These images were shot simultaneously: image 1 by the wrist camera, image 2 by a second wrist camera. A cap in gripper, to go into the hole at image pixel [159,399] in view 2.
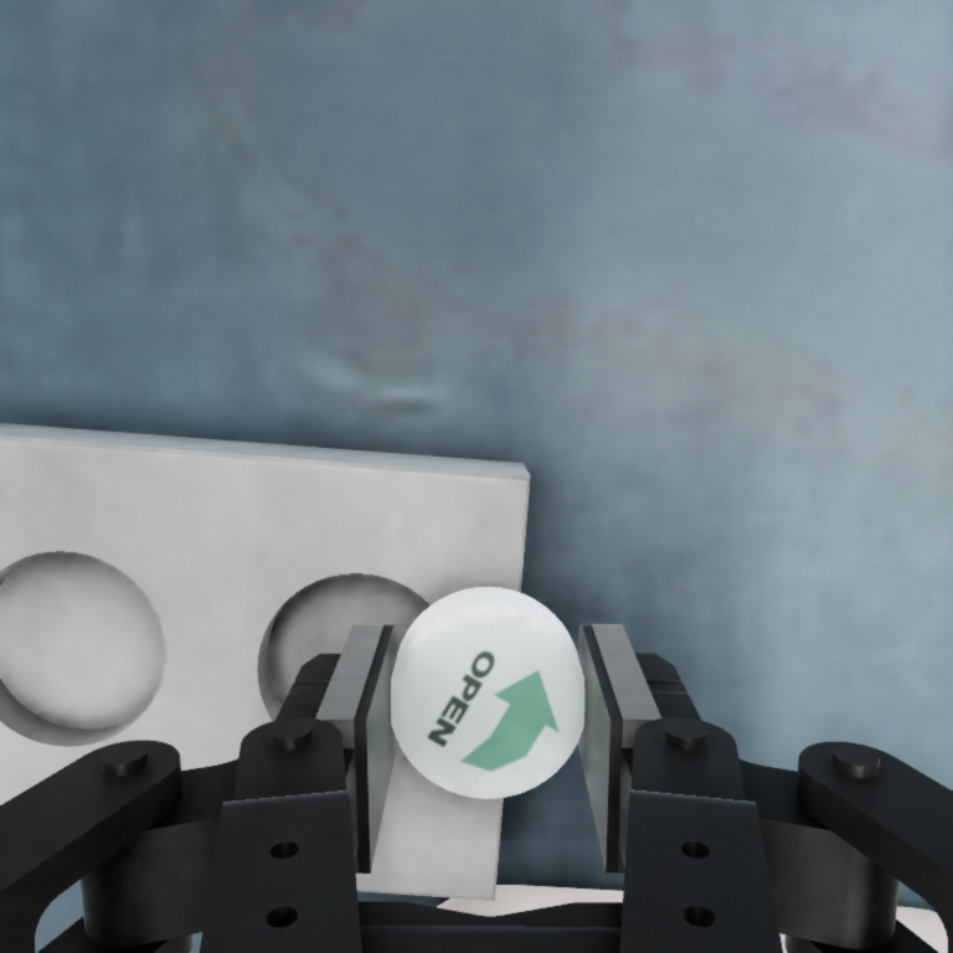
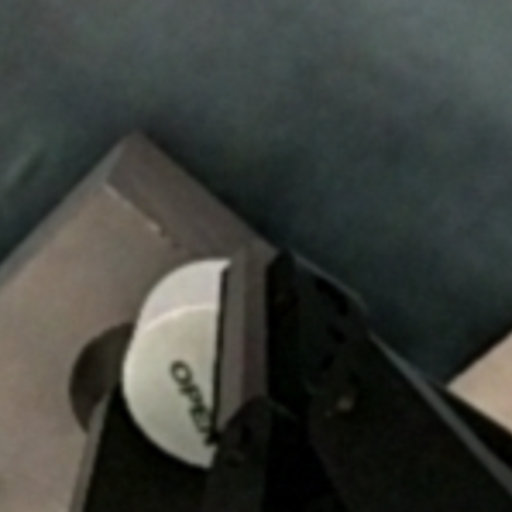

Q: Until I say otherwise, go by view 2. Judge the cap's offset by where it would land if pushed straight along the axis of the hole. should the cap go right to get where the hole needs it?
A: no

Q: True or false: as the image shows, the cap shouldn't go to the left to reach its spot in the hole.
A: False

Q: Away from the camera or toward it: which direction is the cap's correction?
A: Away from the camera.

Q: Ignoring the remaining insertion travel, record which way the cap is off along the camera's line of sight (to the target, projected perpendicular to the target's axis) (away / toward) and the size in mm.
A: Toward, 20.7 mm

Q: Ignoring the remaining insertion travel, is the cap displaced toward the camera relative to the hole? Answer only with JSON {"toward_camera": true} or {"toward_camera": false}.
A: {"toward_camera": true}
